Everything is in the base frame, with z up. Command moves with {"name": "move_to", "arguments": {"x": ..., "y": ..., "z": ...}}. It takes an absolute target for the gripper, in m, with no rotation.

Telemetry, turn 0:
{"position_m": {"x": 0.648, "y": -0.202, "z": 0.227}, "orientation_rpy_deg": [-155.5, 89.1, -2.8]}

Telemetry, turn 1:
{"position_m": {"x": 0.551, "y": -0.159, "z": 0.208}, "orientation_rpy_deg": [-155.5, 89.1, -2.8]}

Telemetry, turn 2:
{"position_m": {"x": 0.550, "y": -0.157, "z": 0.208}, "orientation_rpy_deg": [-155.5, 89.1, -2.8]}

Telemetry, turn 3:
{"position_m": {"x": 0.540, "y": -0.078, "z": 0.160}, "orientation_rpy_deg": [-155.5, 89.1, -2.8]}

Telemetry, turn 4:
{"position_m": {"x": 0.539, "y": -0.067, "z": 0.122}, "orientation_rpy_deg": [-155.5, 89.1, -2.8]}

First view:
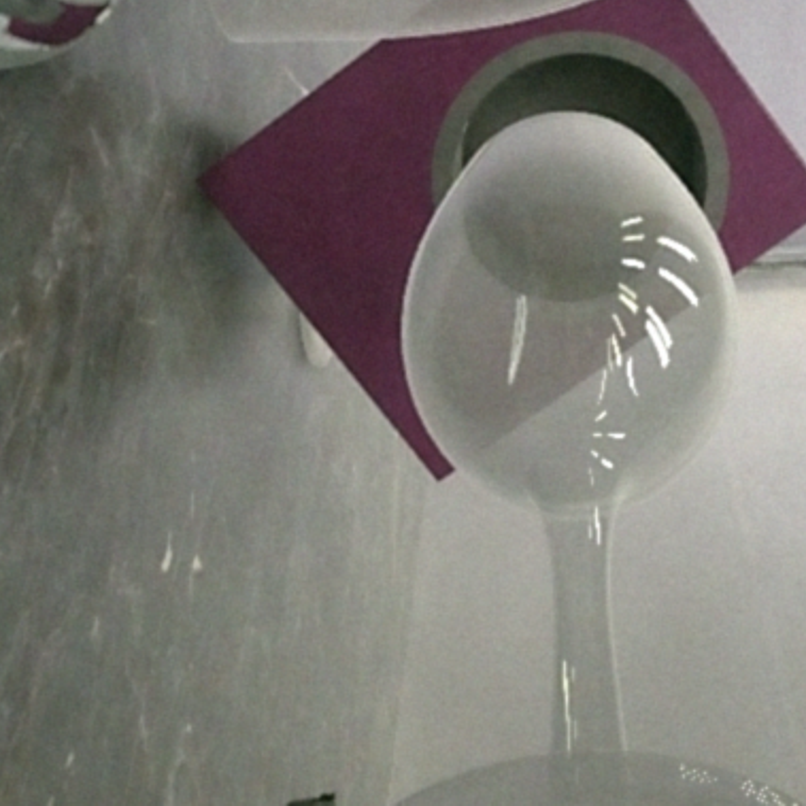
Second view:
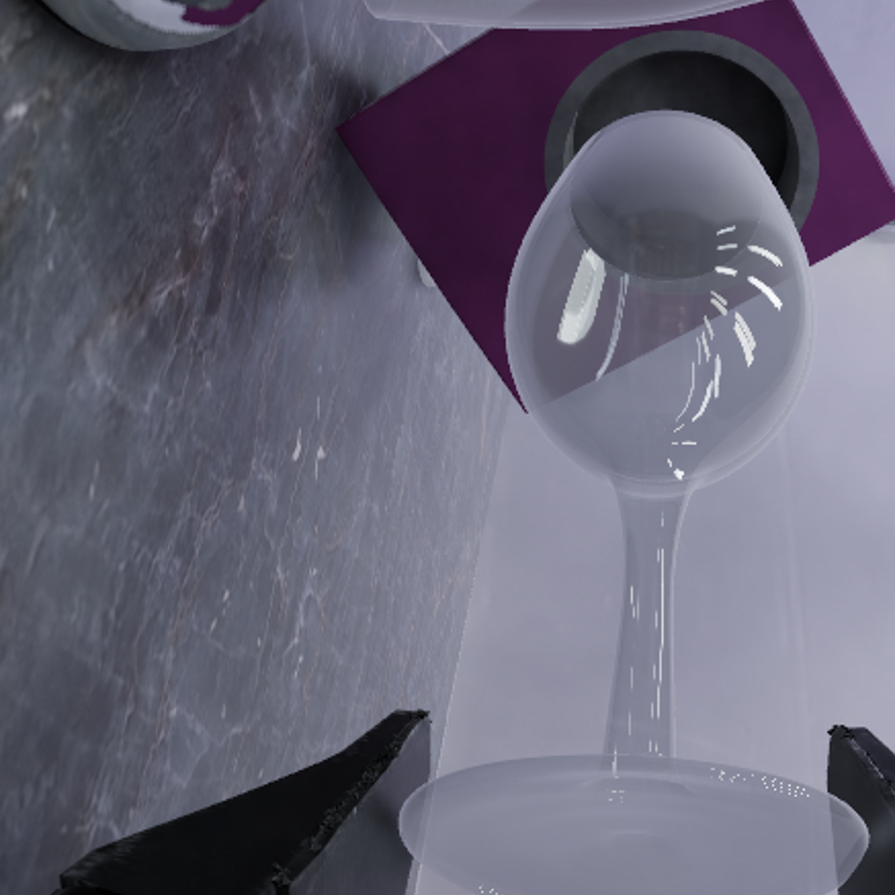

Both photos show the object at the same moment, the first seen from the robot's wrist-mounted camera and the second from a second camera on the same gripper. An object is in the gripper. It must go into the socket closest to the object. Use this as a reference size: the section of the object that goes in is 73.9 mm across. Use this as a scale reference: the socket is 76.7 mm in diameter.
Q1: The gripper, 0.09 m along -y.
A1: {"name": "move_to", "arguments": {"x": 0.539, "y": -0.157, "z": 0.122}}
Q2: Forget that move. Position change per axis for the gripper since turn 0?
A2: {"x": -0.109, "y": 0.135, "z": -0.105}
